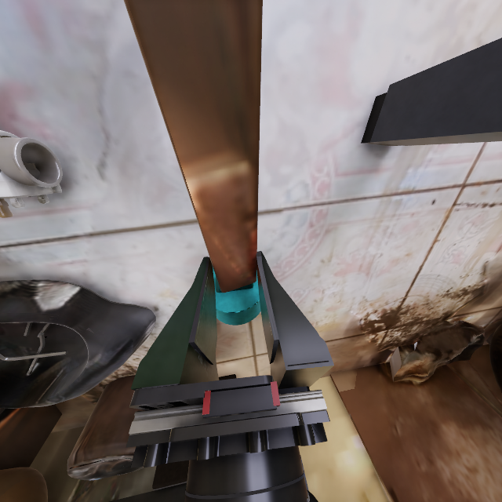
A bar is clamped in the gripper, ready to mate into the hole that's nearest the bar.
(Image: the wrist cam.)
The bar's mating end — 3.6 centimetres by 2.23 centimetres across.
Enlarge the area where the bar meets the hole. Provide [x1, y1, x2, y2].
[100, 130, 300, 330]
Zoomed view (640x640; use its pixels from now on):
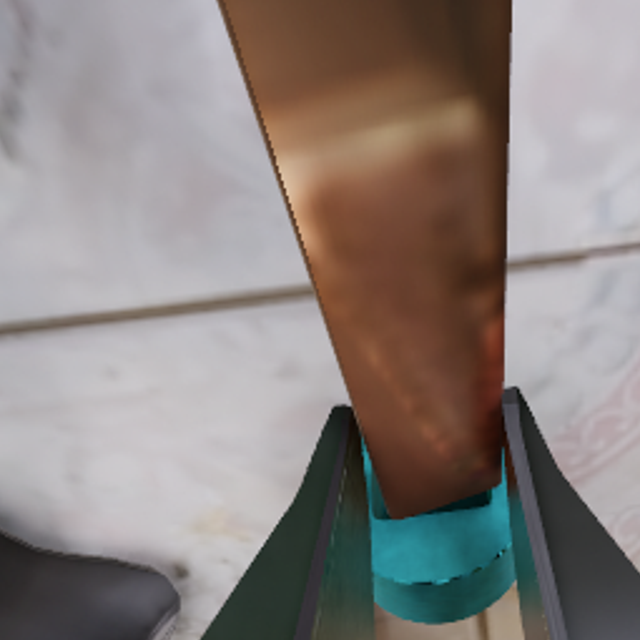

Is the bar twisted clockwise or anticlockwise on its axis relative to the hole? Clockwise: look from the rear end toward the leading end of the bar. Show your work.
Across its leading end, its midline runs from (381, 491) to (492, 455)
Matched to the hole, that would run from (379, 480) to (495, 465)
So it's rolled about 12° anticlockwise
Answer: Anticlockwise

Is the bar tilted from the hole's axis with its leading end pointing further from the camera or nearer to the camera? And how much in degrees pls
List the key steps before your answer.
If it were straight, the bar would be seen about 32° from end-on
It's seen about 30° from end-on
Its rear end leans 32 - 30 = 2° nearer to the camera, so its leading end points further from the camera
Answer: 2° further

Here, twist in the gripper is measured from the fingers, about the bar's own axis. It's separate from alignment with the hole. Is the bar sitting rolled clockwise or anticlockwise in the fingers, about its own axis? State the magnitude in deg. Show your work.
Across its leading end, its midline runs from (381, 491) to (492, 455)
Square in the fingers, that would run from (380, 478) to (496, 468)
So it's rolled about 15° anticlockwise
Answer: 15° anticlockwise

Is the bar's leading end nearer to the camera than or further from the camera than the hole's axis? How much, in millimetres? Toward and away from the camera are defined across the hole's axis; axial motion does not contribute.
0.2 mm further
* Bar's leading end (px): (438, 473)
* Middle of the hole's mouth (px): (430, 480)
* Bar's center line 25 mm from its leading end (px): (431, 426)
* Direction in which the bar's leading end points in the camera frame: [0.01, 0.63, 0.78]
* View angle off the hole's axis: 31°
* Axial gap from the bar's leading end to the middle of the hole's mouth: 3.2 mm
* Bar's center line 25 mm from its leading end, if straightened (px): (430, 425)
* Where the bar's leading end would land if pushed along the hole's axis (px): (439, 478)
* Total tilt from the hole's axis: 1°
